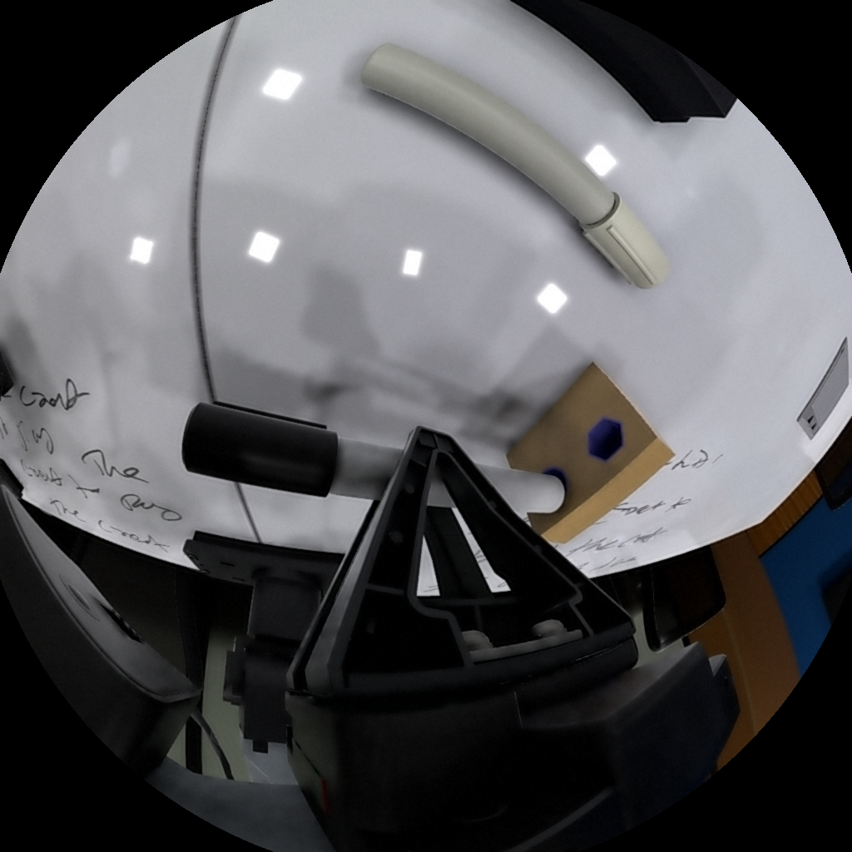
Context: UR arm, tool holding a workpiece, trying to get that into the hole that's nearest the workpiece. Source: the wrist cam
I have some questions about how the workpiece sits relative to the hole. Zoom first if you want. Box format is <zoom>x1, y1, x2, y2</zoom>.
<zoom>470, 450, 610, 590</zoom>
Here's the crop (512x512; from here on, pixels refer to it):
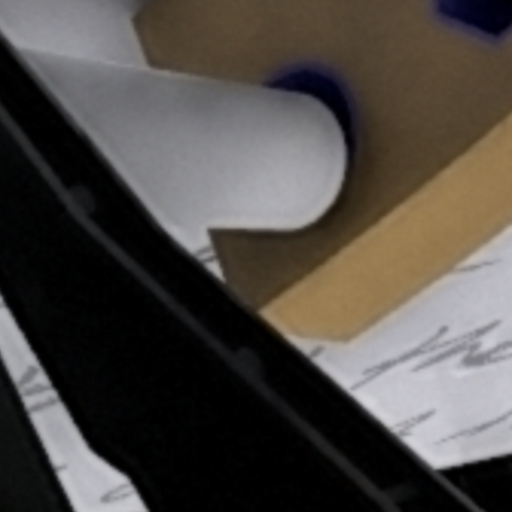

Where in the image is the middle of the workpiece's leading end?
[297, 162]

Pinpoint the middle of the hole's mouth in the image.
[291, 143]

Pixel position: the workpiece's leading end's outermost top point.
[313, 95]

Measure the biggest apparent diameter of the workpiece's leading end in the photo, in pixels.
135

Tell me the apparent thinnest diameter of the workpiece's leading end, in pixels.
103

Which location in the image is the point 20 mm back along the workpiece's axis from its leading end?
[189, 151]

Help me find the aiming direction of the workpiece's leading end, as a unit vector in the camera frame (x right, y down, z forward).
[0.87, 0.20, 0.45]

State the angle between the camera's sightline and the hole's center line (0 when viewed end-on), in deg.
41

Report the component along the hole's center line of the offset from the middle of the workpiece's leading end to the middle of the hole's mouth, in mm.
2.5

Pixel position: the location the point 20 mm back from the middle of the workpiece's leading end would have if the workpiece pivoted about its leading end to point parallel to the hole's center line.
[190, 128]

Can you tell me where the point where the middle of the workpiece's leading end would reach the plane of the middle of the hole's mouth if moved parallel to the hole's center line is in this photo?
[309, 165]

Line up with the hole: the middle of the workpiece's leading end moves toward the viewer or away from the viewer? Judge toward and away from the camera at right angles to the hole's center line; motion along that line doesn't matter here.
away

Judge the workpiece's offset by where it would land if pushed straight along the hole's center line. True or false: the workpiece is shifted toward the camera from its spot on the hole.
True

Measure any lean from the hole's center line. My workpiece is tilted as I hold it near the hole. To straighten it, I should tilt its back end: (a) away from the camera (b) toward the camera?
a
